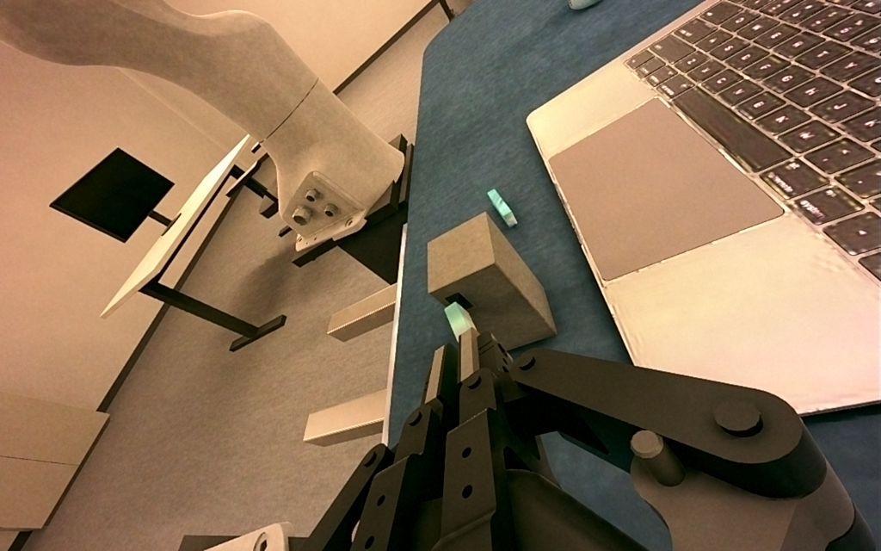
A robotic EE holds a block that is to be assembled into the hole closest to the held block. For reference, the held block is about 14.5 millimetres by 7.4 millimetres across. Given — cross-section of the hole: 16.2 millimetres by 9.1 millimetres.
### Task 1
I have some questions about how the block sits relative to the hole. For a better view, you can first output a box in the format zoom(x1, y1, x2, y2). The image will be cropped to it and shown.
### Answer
zoom(400, 250, 500, 350)
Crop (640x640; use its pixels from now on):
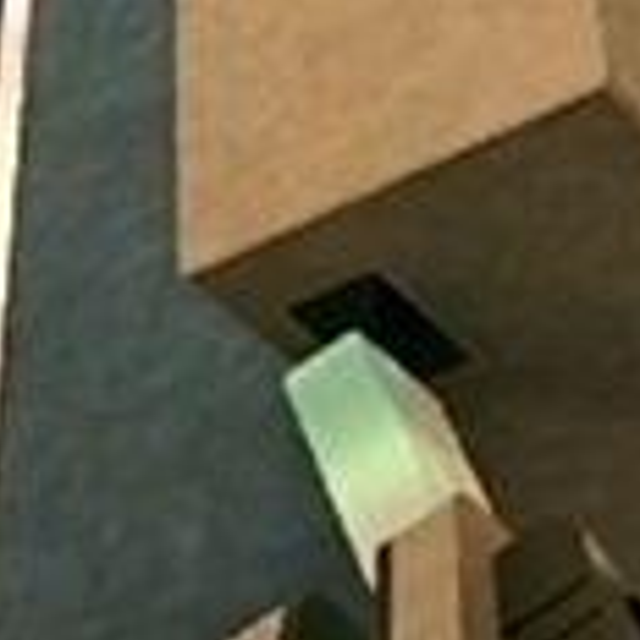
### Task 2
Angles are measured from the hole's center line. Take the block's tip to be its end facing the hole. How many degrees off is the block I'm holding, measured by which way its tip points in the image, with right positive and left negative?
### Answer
-16°
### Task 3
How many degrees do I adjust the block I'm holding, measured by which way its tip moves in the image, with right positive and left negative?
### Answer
16°
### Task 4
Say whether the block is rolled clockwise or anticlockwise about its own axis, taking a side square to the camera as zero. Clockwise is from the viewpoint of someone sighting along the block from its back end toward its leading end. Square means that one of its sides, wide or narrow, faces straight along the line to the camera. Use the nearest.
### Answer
Anticlockwise
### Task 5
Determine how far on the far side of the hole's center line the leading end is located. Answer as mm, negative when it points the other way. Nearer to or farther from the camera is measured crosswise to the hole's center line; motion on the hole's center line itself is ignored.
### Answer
0
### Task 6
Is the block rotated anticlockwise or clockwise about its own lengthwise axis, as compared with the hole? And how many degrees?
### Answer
Clockwise, 3°
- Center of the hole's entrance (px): (380, 335)
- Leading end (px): (360, 387)
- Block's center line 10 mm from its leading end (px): (403, 481)
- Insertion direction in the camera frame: [-0.03, -0.76, 0.65]
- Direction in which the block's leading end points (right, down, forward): [-0.31, -0.68, 0.67]
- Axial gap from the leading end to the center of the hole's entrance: 5 mm
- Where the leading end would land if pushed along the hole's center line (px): (356, 335)
